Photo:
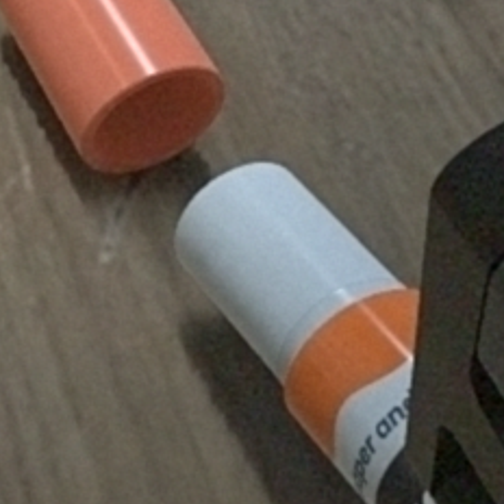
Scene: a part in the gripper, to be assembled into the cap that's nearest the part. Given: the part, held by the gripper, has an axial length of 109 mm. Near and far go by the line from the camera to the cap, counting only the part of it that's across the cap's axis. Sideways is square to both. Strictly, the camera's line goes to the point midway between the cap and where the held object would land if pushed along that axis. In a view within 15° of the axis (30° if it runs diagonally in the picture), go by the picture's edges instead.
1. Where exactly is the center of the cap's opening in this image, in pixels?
[154, 122]

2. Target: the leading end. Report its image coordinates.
[235, 218]

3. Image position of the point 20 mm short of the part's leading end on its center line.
[312, 302]

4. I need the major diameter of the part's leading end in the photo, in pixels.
141 px

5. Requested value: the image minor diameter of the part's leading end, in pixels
87 px

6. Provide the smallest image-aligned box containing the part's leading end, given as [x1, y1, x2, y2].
[173, 162, 296, 273]

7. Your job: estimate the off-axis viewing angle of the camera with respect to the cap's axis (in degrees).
59 deg

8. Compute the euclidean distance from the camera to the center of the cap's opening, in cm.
27.1 cm

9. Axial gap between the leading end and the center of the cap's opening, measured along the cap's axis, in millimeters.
23.5 mm

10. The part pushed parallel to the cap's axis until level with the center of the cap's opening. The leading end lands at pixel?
[164, 105]

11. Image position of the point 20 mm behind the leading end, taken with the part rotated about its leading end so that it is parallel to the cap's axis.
[302, 325]

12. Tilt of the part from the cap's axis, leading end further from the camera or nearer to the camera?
further

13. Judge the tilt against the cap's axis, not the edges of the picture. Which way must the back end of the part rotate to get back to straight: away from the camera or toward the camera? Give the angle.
Away from the camera, 12°

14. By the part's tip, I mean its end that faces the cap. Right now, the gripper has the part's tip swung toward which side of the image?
Left

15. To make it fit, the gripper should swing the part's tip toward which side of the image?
Right

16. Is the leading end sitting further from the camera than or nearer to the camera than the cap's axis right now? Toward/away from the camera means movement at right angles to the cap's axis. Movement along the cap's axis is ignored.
nearer

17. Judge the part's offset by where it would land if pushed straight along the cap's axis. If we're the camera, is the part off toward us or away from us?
toward us

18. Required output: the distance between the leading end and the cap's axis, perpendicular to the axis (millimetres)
3.9 mm
